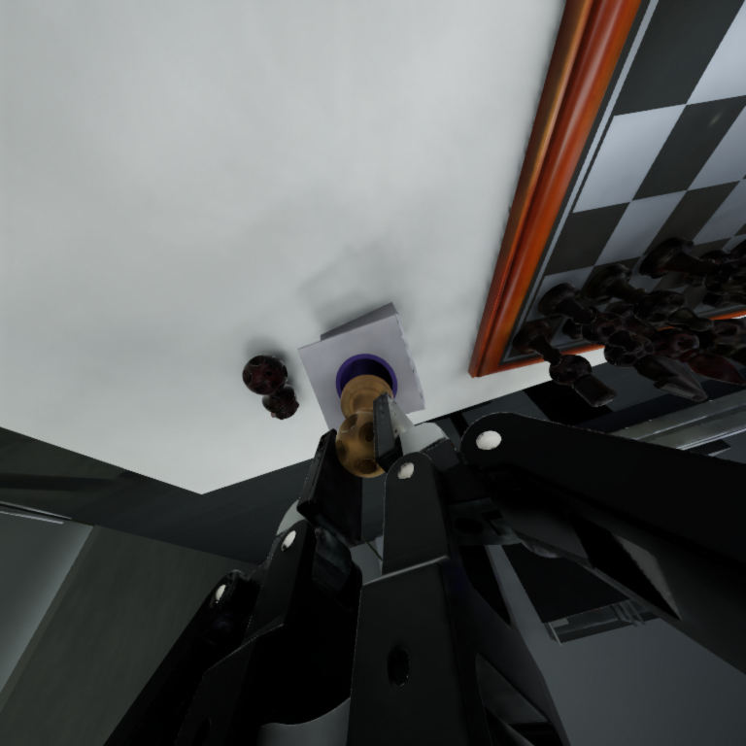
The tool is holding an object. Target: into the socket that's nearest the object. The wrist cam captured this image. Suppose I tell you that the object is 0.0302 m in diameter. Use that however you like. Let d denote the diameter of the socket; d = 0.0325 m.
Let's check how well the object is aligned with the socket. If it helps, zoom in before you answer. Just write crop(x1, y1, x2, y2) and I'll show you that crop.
crop(270, 320, 450, 500)
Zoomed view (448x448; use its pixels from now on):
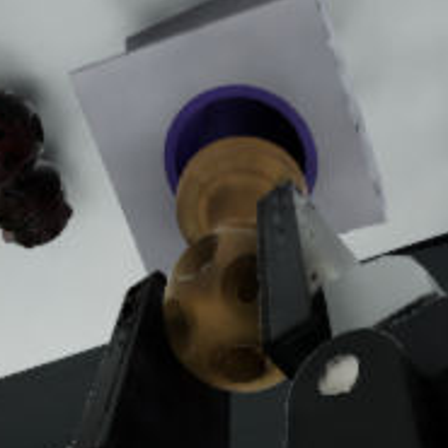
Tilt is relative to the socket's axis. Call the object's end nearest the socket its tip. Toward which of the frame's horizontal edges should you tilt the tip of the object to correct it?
Toward the bottom edge
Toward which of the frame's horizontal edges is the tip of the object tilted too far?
Toward the top edge
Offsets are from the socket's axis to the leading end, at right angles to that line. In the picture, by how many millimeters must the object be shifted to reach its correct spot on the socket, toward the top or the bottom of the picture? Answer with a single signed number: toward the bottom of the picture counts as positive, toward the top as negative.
-6.5 mm
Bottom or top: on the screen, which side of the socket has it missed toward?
bottom
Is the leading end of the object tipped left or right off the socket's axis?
Left
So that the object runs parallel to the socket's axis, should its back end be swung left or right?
Left
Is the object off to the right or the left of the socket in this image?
The right
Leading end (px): (242, 196)
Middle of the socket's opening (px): (239, 162)
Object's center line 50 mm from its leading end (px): (234, 328)
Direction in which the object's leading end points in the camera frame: [0.00, -0.29, 0.96]
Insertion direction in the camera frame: [0.17, -0.22, 0.96]
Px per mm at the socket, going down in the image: 3.9
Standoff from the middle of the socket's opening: 6.3 mm
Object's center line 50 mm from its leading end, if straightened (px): (178, 304)
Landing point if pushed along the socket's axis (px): (247, 188)
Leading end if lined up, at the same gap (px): (233, 169)
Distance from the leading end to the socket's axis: 6.8 mm
